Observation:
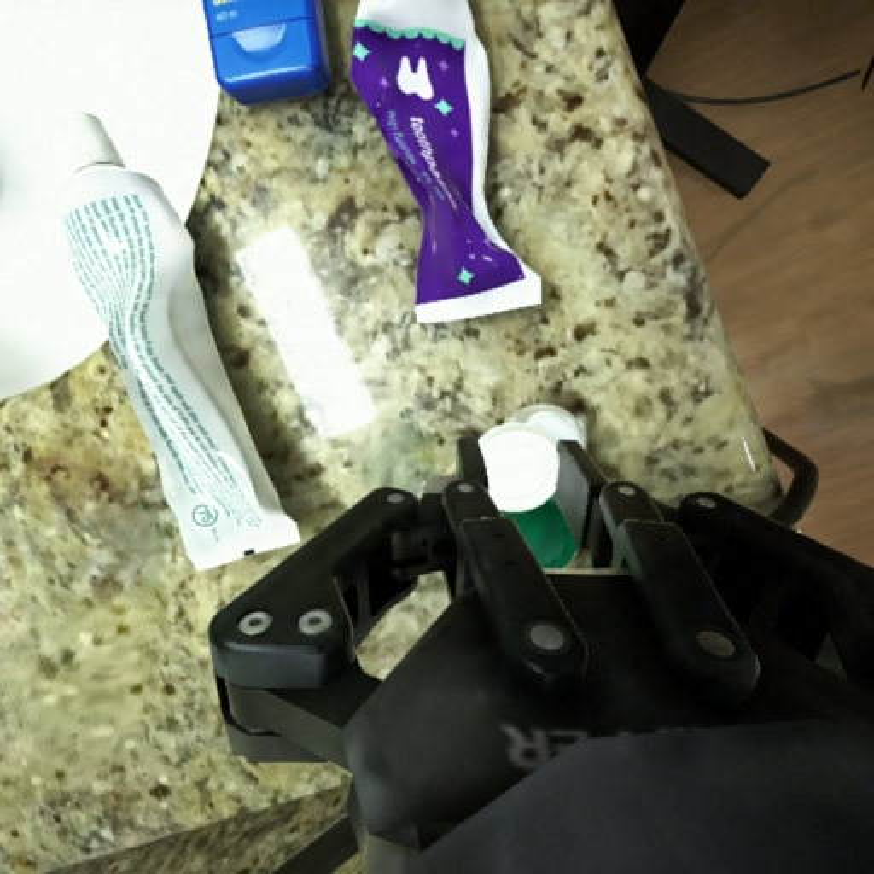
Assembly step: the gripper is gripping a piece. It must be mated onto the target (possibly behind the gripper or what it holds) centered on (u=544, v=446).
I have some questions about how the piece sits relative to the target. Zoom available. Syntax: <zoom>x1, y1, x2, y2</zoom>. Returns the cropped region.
<zoom>380, 340, 620, 580</zoom>
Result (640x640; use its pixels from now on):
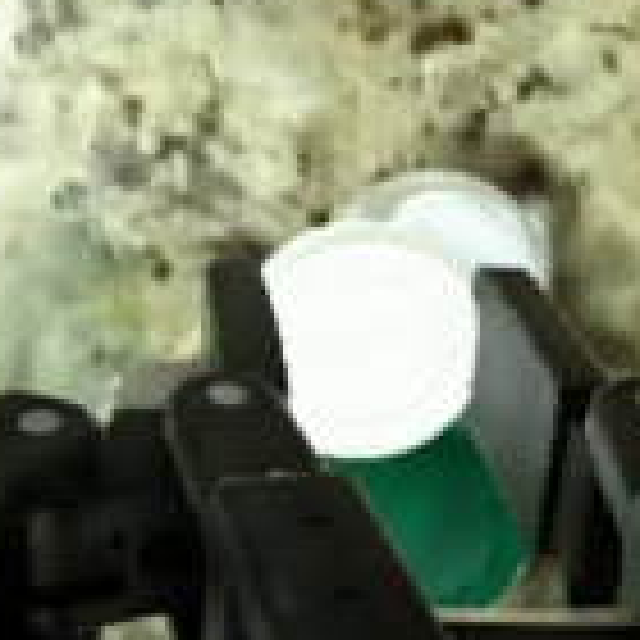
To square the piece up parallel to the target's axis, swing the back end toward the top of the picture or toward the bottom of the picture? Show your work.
Leading end at [356, 331]
10 mm back along its center line: [368, 362]
If it were straight, that would be at [360, 348]
The difference has a component of 14.8 px toward the bottom of the picture
At about 7.55 px/mm, that's 14.8 / 7.55 = 2.0 mm
Its back end leans asin(2.0 / 10) = 12° that way, so its leading end points toward the top of the picture
Final answer: Up
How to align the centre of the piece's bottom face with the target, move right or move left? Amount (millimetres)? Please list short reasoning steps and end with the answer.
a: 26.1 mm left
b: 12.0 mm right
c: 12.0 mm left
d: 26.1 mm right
Leading end at [356, 331], target at [438, 284]
Gap along the axis ≈ 10.5 mm
Pushed straight on, it lands at [352, 314]
Its miss has a component of 85.1 px left
Scale that way ≈ 7.1 px/mm
Offset = 85.1 / 7.1 = 12.0 mm
Final answer: b
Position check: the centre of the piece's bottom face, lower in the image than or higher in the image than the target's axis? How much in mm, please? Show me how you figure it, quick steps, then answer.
Leading end at [356, 331], target at [438, 284]
Gap along the axis ≈ 10.5 mm
Pushed straight on, it lands at [352, 314]
Its miss has a component of 31.9 px toward the bottom of the picture
Scale that way ≈ 6.82 px/mm
Offset = 31.9 / 6.82 = 4.7 mm
Final answer: Lower, 4.7 mm
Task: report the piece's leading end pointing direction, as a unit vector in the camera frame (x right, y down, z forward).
[0.00, -0.36, 0.93]
